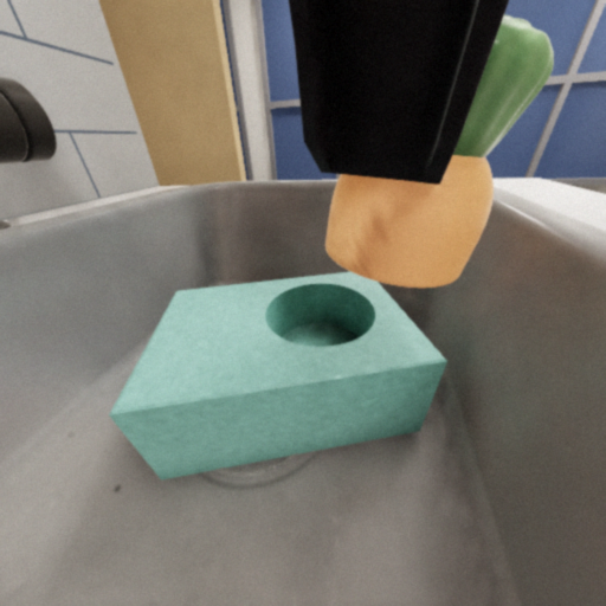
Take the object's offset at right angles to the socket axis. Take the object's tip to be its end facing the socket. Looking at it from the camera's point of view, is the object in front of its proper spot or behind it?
front

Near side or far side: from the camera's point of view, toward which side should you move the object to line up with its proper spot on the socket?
Far side

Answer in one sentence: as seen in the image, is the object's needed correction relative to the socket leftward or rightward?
Its needed correction is leftward.

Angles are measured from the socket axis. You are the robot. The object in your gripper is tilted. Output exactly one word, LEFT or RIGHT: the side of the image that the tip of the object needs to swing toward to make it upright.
RIGHT

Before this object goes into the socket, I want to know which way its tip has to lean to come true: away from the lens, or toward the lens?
Toward the lens

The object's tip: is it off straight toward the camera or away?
Away, by 2°.
